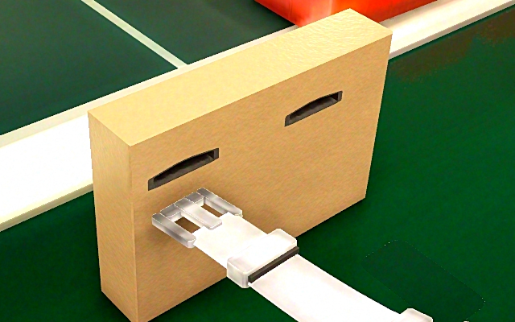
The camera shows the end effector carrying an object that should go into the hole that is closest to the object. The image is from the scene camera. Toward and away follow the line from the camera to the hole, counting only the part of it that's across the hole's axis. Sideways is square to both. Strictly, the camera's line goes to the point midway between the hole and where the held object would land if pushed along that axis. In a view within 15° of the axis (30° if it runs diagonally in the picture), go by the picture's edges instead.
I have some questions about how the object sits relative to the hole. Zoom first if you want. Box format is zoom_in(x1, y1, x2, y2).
zoom_in(70, 2, 390, 322)
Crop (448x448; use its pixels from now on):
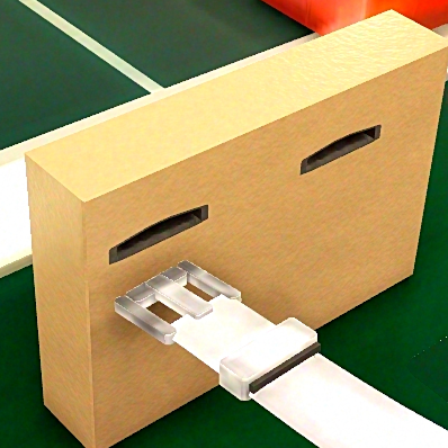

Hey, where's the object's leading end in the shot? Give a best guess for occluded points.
(148, 280)

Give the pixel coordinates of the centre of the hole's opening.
(160, 231)

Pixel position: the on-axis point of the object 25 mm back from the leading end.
(227, 334)

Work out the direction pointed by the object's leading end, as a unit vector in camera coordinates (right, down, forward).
[-0.68, -0.39, 0.62]

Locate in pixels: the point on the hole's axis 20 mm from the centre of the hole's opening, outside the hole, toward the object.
(220, 280)

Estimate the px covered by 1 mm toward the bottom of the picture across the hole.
4.8

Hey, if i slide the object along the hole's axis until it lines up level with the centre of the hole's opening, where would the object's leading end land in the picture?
(139, 272)

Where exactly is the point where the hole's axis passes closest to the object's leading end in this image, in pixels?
(170, 239)

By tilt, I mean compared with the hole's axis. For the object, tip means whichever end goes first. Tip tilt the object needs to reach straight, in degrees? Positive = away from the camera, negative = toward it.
-3.9°

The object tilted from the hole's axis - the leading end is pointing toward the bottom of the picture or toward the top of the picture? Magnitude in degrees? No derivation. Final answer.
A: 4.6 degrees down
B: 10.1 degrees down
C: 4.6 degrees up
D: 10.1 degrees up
A

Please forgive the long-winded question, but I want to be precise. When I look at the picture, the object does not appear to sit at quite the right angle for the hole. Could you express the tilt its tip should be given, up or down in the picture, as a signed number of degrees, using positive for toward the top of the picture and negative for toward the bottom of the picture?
+4.6°
